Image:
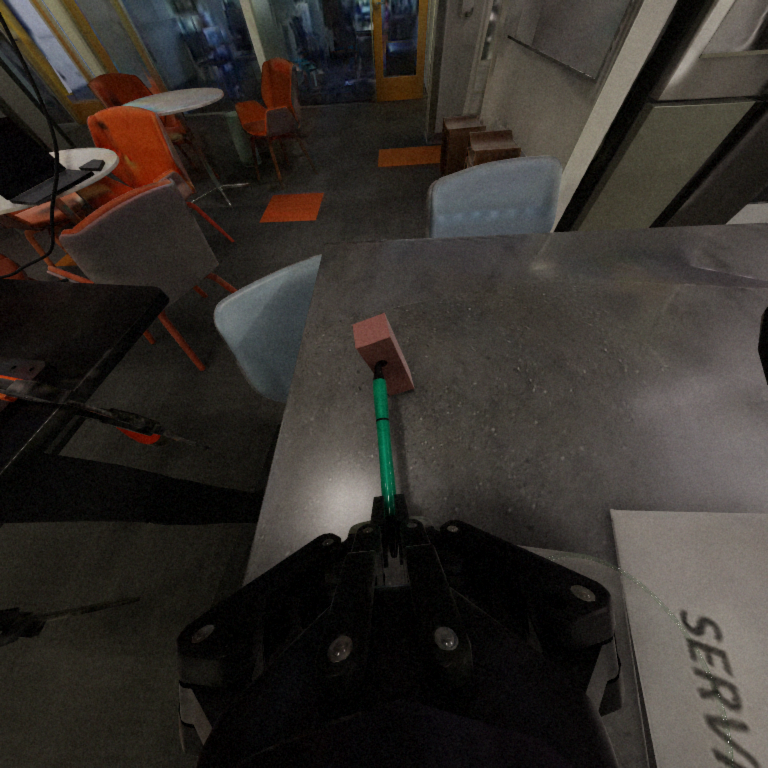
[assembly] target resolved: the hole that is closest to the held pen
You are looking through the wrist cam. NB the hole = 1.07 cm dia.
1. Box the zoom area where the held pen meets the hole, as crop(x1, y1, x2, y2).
crop(310, 310, 410, 410)
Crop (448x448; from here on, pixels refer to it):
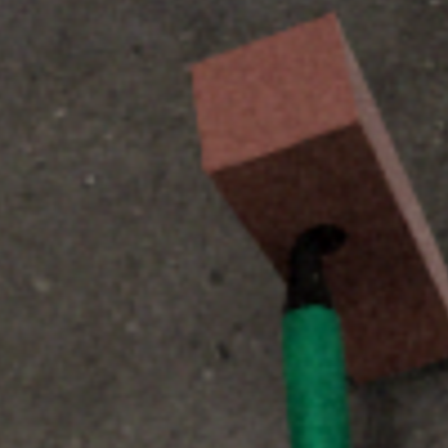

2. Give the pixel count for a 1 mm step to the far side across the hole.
2.9

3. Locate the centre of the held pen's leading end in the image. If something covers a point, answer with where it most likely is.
[304, 247]

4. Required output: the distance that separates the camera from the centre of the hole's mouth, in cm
21.6 cm

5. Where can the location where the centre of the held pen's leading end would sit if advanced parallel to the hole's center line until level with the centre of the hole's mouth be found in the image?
[303, 245]

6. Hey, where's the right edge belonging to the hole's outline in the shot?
[347, 236]

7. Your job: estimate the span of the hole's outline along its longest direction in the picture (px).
53

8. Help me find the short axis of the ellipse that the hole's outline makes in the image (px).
30

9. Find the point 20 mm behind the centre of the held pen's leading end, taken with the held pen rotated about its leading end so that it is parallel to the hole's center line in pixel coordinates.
[319, 331]

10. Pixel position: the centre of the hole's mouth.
[321, 240]

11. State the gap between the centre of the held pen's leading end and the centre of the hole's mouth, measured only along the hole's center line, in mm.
0.6
